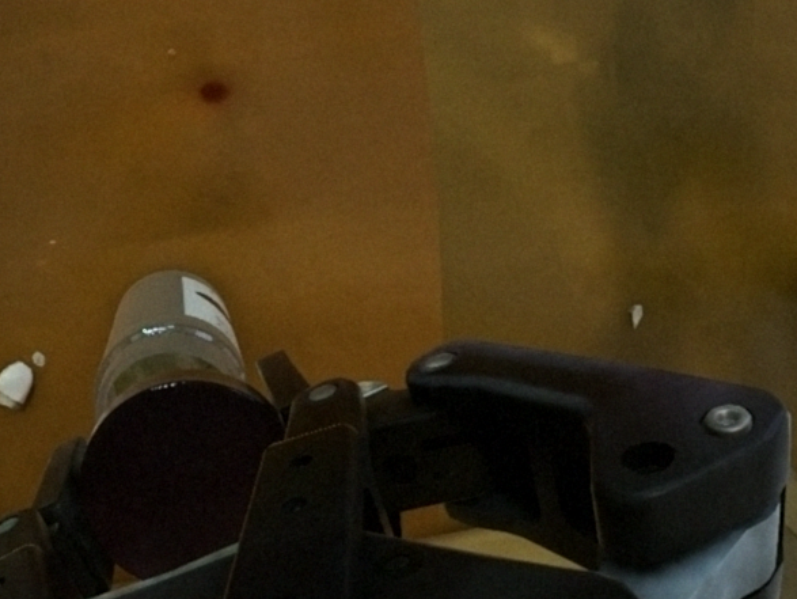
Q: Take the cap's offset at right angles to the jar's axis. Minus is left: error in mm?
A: 4 mm
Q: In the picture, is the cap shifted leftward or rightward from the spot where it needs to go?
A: It's shifted rightward.
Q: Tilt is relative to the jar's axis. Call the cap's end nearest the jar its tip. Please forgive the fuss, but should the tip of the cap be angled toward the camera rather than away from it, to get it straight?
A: Yes
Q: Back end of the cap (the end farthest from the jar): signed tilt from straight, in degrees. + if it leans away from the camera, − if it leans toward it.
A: -9°
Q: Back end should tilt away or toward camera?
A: away
